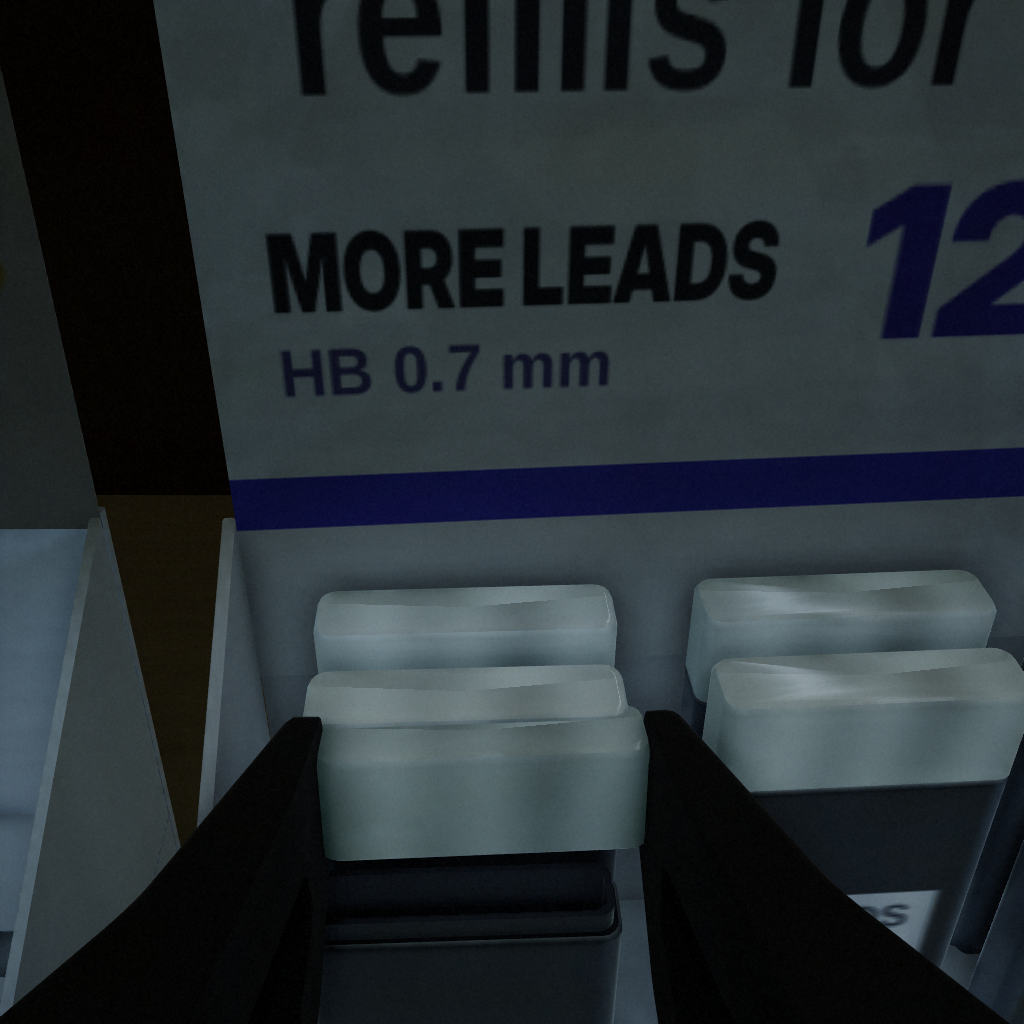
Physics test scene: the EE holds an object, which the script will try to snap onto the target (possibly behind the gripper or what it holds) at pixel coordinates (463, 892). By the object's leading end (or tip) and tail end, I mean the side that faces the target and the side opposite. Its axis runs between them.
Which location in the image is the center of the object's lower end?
(484, 828)
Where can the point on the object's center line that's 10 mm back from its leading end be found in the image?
(482, 747)
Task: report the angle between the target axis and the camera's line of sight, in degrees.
38
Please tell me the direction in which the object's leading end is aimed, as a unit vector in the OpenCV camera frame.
[0.01, 0.91, 0.42]
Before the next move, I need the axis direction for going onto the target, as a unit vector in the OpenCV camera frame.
[-0.01, 0.84, 0.55]
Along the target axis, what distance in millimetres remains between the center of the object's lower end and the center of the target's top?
5.6 mm
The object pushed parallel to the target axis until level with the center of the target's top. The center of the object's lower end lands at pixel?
(484, 865)
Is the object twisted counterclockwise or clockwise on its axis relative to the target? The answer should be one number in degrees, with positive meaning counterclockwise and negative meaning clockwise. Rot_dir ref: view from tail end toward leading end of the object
0
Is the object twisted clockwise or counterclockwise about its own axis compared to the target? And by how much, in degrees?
0°
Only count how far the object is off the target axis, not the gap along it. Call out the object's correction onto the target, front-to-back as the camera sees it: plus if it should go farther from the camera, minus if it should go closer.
-3.3 mm
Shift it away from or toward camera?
Toward
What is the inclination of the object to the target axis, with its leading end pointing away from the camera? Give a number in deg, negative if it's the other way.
-8
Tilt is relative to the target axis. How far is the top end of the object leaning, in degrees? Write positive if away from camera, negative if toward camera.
+8°
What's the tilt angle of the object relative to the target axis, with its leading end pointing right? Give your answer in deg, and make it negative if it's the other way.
1
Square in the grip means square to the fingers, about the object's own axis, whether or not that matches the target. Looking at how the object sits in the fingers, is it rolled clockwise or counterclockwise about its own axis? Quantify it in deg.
1° counterclockwise
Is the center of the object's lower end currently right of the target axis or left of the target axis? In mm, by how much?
2.2 mm right
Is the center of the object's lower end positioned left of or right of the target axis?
Right
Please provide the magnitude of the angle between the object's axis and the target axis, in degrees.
9
